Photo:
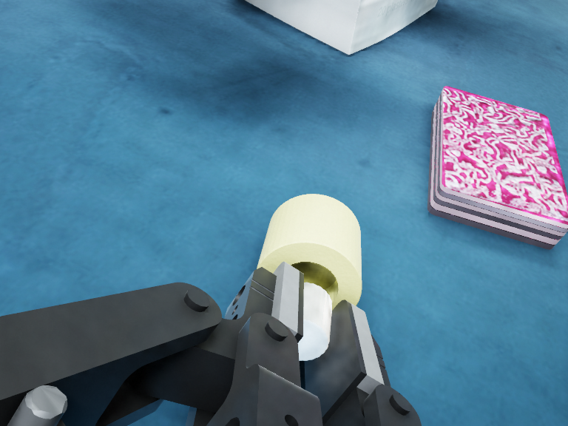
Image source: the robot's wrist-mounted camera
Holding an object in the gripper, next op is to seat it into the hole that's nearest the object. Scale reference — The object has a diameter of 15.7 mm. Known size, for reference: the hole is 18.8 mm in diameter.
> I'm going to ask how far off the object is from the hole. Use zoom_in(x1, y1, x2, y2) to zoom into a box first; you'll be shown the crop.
zoom_in(230, 200, 370, 340)
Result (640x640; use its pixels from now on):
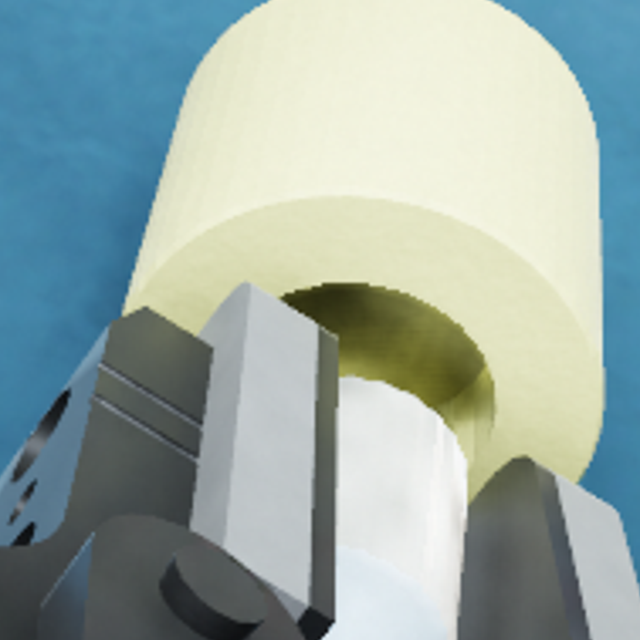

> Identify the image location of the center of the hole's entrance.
(354, 399)

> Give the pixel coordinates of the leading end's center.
(347, 470)

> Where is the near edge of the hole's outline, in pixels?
(369, 284)

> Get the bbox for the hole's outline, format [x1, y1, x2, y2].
[213, 283, 496, 509]

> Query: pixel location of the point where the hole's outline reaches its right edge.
(495, 418)

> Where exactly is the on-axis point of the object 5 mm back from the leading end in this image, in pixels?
(339, 519)

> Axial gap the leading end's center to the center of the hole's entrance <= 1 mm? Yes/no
no

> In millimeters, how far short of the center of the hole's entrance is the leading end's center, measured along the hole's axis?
4.2 mm

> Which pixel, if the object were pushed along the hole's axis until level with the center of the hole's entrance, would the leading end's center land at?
(352, 431)

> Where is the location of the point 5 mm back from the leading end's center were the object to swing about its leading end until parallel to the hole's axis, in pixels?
(340, 520)

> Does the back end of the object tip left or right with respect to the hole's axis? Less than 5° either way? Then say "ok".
ok

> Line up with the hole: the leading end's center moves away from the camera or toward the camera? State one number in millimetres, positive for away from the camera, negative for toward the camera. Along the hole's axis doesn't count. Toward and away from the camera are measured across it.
-2.7

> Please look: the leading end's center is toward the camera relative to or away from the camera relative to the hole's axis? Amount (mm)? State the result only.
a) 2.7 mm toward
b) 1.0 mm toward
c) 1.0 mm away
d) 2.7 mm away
d

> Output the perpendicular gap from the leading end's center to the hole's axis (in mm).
2.7 mm
